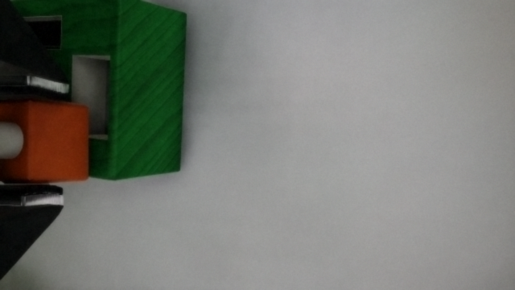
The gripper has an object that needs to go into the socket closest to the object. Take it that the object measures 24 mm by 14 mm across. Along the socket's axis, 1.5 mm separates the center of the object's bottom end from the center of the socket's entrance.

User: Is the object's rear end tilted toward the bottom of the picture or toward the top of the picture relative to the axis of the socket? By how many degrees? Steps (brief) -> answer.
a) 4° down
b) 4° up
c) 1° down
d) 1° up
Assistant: Leading end at (76, 143)
20 mm back along its center line: (23, 141)
If it were straight, that would be at (22, 146)
The difference has a component of 5.4 px toward the top of the picture
At about 3.53 px/mm, that's 5.4 / 3.53 = 1.5 mm
Its rear end leans asin(1.5 / 20) = 4° that way, so its leading end points toward the bottom of the picture
So: b
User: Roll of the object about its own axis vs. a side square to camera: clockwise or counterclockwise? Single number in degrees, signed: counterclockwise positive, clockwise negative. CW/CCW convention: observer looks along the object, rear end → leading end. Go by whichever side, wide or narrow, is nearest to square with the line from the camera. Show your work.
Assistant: Across its leading end, its midline runs from (76, 180) to (76, 107)
Square to the camera, that would run from (74, 180) to (78, 107)
So it's rolled about 4° counterclockwise
So: 4
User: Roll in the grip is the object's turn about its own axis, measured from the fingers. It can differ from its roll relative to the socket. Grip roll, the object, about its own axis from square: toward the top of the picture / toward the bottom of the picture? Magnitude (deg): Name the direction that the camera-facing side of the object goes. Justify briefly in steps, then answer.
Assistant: Across its leading end, its midline runs from (76, 180) to (76, 107)
Square in the fingers, that would run from (74, 180) to (78, 107)
So it's rolled about 3° toward the top of the picture
So: 3° up
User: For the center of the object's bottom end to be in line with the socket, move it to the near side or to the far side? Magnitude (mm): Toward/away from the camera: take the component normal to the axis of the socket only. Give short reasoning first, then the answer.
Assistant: Leading end at (76, 143), socket at (87, 96)
Gap along the axis ≈ 1.5 mm
Pushed straight in, it lands at (79, 143)
Its miss has a component of 8.9 px to the far side
Scale that way ≈ 2.32 px/mm
Offset = 8.9 / 2.32 = 3.8 mm
So: 3.8 mm to the near side
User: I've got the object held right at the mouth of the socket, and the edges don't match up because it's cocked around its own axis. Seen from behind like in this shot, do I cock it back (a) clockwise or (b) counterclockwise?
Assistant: a
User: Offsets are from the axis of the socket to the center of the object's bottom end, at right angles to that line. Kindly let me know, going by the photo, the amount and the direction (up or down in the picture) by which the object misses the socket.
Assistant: Down, 14.7 mm
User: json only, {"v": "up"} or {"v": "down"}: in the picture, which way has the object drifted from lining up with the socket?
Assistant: {"v": "down"}
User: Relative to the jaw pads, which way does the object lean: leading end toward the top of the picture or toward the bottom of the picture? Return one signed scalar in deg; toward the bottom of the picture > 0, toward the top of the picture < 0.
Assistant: 0
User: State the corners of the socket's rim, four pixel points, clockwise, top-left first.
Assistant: (70, 53), (109, 54), (106, 141), (67, 137)
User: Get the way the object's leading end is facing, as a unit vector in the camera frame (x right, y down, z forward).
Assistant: [0.45, 0.03, 0.89]
